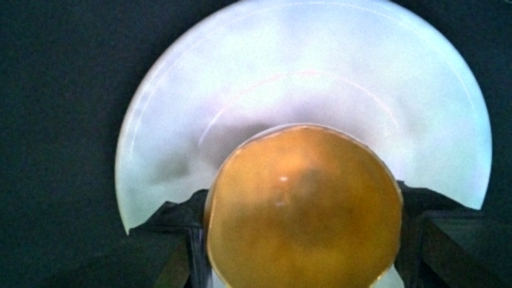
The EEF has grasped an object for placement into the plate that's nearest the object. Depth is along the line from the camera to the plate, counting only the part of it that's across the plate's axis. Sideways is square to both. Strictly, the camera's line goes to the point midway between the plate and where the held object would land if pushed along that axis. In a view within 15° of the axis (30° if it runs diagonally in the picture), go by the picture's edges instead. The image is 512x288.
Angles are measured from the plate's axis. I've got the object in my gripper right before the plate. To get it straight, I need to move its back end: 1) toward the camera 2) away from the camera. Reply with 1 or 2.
2

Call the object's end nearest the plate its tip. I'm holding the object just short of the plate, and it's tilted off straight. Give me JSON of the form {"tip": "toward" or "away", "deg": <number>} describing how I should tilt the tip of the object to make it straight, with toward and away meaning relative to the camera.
{"tip": "toward", "deg": 10}

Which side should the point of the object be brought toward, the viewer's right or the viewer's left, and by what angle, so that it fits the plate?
The viewer's right, 4°

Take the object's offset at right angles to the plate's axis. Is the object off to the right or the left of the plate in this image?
The left
